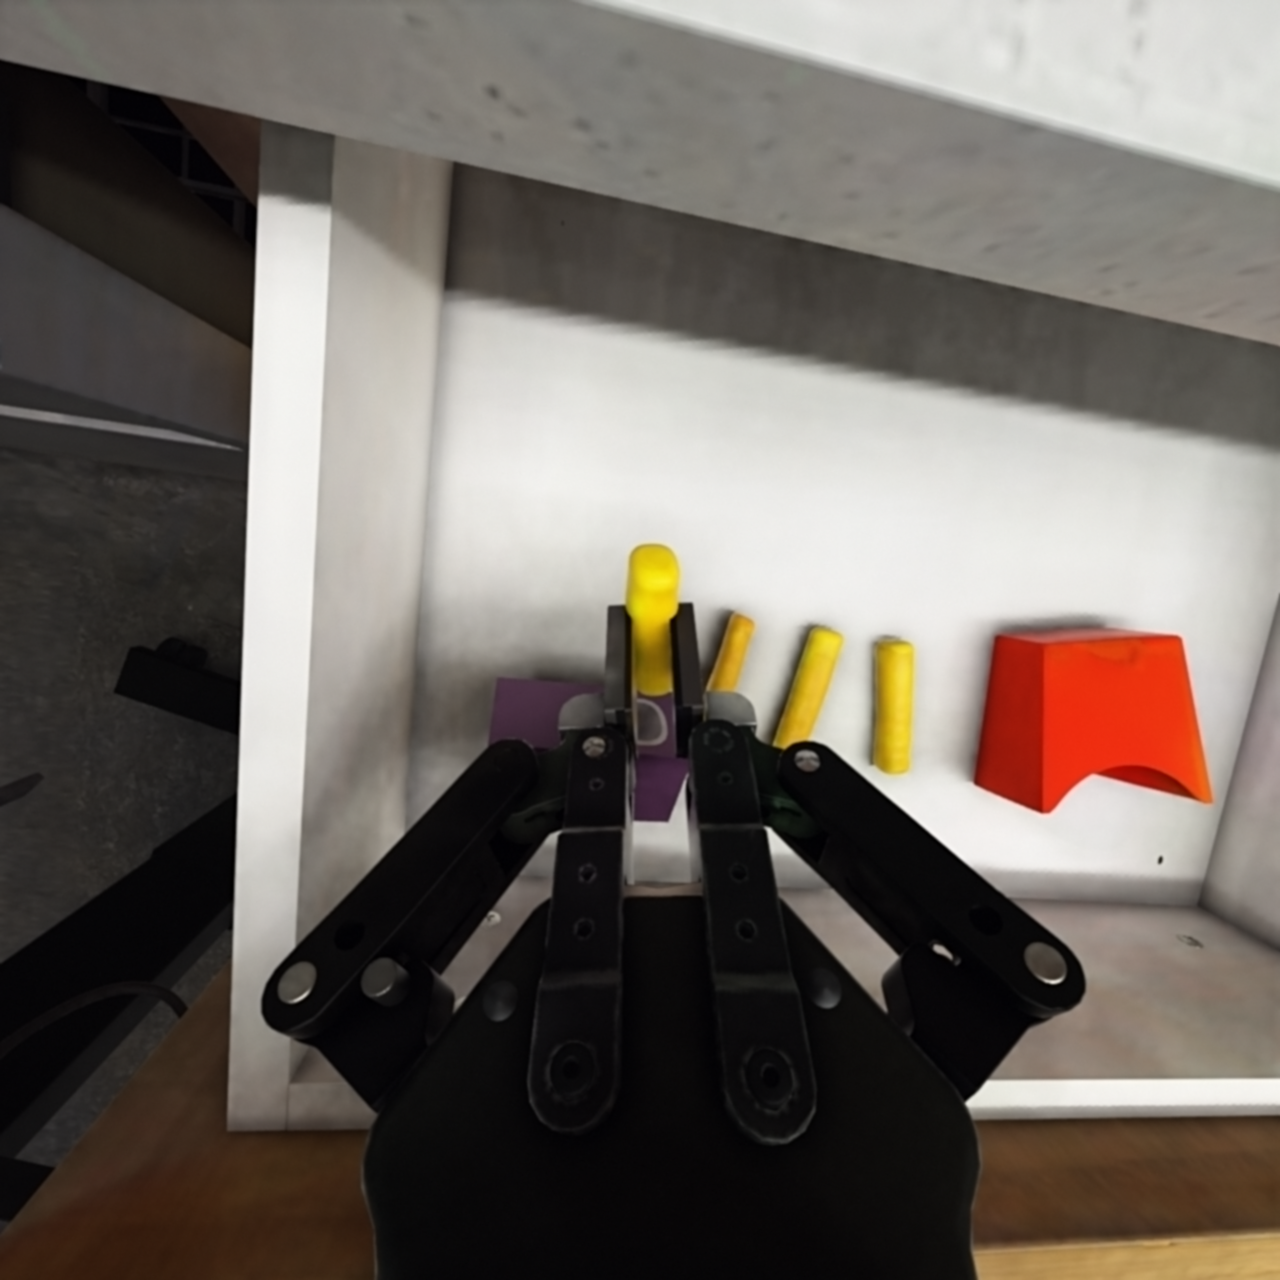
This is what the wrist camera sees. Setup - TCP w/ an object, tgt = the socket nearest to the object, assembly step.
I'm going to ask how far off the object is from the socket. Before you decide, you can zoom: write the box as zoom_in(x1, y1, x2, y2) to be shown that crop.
zoom_in(520, 460, 840, 780)
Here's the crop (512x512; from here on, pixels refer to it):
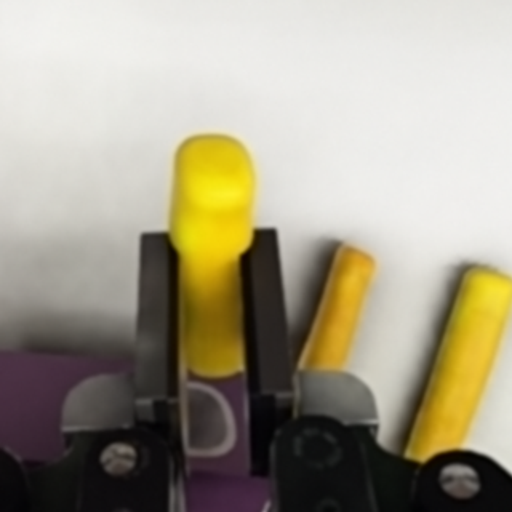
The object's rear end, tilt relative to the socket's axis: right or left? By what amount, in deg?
9° left
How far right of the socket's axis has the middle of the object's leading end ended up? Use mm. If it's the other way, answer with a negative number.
1.6
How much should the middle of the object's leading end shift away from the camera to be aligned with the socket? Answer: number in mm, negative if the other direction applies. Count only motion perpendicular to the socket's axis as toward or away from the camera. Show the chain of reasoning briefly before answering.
Leading end at (212, 352), socket at (186, 415)
Gap along the axis ≈ 14.7 mm
Pushed straight in, it lands at (197, 406)
Its miss has a component of 12.1 px farther from the camera
Scale that way ≈ 3.4 px/mm
Offset = 12.1 / 3.4 = 3.6 mm
So: -3.6
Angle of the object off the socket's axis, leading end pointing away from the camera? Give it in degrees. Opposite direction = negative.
18
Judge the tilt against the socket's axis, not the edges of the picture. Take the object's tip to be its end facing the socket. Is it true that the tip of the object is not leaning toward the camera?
Yes
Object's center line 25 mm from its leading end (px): (213, 271)
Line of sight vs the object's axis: 34°
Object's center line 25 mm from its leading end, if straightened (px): (243, 248)
